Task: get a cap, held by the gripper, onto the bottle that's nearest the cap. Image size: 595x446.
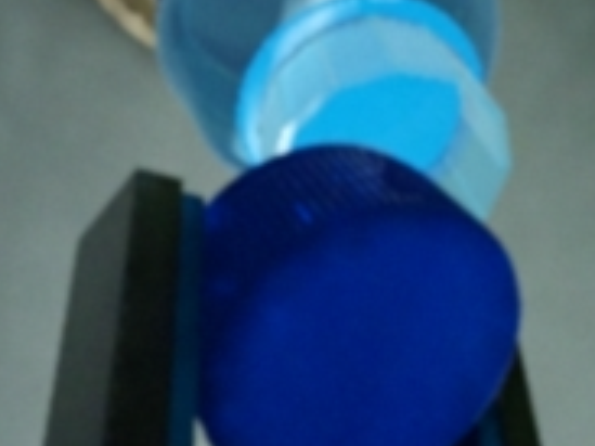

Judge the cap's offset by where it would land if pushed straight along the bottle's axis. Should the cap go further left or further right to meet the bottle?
right
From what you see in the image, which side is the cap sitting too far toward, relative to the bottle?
The left
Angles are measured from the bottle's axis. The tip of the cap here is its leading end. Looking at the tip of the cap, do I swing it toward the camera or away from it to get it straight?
Toward
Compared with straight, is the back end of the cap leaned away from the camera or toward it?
Toward the camera
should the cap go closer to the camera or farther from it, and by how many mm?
closer to the camera, 5 mm
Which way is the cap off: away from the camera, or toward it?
away
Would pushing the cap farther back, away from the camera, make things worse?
Yes
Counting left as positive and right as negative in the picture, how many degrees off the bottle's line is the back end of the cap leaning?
-15°
